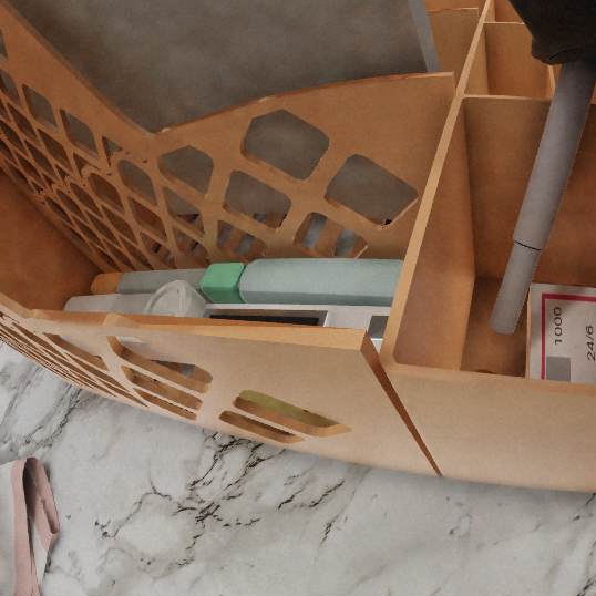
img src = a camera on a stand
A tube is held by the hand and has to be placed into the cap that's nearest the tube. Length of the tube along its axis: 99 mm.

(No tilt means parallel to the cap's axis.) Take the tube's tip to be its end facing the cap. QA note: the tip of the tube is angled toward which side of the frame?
Left
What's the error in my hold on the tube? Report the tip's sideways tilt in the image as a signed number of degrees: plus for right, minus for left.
-2°
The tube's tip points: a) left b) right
a
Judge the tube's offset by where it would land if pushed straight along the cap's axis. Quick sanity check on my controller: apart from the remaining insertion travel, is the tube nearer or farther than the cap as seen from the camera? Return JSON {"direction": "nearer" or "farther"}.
{"direction": "farther"}
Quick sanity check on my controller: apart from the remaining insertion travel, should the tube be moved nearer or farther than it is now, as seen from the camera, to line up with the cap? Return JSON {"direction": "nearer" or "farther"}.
{"direction": "nearer"}
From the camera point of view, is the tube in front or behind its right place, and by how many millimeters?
Behind, 3.1 mm
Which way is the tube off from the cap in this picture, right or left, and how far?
Left, 1.1 mm
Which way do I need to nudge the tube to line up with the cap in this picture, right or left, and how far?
Right, 1.1 mm
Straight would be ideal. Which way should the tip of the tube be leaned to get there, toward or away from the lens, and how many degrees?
Toward the lens, 9°
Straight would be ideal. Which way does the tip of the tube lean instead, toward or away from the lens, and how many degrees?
Away from the lens, 9°
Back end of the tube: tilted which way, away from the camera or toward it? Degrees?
Toward the camera, 9°
